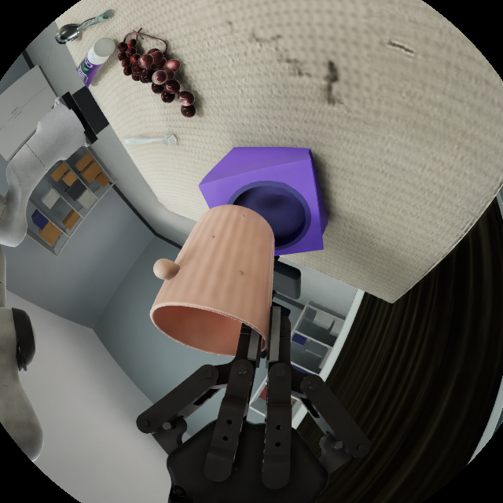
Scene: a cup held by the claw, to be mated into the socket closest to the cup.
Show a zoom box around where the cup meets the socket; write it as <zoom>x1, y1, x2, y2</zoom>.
<zoom>120, 170, 340, 390</zoom>
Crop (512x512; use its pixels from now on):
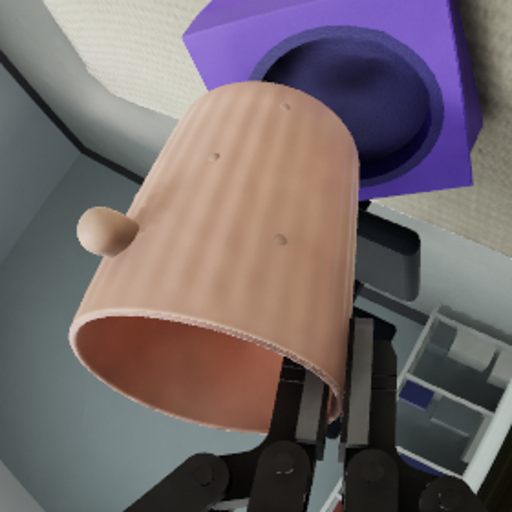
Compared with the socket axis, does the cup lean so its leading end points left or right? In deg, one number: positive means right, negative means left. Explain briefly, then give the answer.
Leading end at (265, 158)
50 mm back along its center line: (237, 257)
If it were straight, that would be at (239, 258)
The difference has a component of 2.0 px left
At about 3.01 px/mm, that's 2.0 / 3.01 = 0.7 mm
Its rear end leans asin(0.7 / 50) = 1° that way, so its leading end points right
So: +1
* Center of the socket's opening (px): (342, 115)
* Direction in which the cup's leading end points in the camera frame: [0.13, -0.69, 0.71]
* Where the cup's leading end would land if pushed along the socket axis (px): (279, 108)
